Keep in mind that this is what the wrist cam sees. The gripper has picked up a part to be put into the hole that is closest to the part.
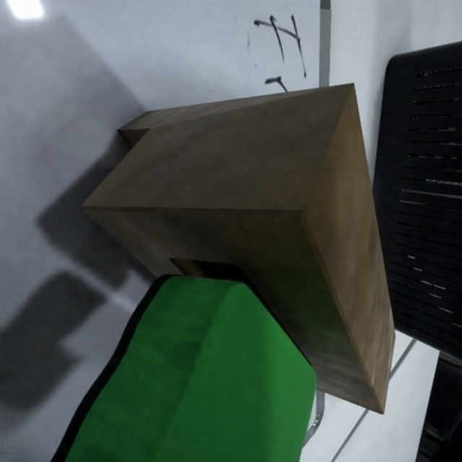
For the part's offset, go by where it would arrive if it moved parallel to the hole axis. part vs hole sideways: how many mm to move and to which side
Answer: 2 mm, left
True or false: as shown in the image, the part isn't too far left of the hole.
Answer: True
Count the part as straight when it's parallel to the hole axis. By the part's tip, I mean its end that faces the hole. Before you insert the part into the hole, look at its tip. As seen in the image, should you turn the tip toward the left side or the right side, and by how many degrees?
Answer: The right side, 2 degrees
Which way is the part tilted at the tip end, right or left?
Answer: Left
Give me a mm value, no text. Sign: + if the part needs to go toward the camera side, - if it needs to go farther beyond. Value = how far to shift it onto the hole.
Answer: -8
